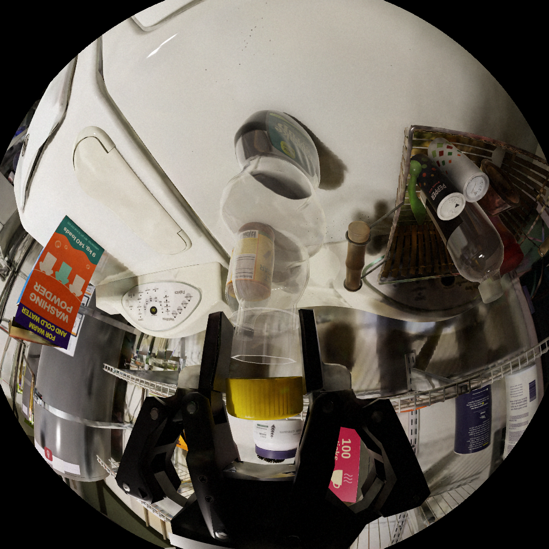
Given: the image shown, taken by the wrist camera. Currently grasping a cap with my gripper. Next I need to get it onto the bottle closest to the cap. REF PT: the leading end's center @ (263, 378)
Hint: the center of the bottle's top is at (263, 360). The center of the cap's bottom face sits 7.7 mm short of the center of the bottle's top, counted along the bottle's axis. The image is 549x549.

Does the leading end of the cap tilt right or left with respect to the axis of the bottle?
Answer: left
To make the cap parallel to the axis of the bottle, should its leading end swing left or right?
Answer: right
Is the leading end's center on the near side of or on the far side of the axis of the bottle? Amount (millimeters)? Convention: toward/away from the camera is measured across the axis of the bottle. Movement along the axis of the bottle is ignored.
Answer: Unclear from this view: somewhere between 7 mm to the near side and 9 mm to the far side. I'd look again from closer, or from another side.
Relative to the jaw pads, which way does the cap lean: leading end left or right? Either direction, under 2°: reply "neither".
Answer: neither
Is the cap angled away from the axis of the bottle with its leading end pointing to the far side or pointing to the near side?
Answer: near side
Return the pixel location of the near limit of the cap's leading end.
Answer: (264, 379)
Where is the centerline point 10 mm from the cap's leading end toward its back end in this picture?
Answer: (264, 399)
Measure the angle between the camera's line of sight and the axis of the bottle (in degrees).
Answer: 83°
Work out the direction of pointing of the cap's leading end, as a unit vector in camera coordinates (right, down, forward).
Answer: [-0.04, -0.88, 0.46]
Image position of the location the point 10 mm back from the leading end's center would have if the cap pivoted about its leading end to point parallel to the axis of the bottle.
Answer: (262, 399)
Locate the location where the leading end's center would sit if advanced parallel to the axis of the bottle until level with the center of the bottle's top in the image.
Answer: (264, 361)
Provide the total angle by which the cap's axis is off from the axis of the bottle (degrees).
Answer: 6°
